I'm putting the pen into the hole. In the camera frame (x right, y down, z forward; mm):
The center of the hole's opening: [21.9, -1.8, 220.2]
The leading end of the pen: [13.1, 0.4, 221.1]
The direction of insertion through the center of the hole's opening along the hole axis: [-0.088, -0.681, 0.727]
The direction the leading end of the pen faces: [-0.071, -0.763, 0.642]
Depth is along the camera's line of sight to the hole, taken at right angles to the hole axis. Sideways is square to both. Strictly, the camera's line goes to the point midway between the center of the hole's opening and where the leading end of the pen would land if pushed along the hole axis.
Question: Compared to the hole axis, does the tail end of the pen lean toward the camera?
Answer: no
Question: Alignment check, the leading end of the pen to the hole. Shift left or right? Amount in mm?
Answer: right, 9.1 mm
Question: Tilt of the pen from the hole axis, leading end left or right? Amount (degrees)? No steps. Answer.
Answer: right, 2°
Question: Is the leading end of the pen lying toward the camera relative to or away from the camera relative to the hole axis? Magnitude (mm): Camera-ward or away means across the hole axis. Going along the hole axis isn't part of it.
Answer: away, 0.3 mm
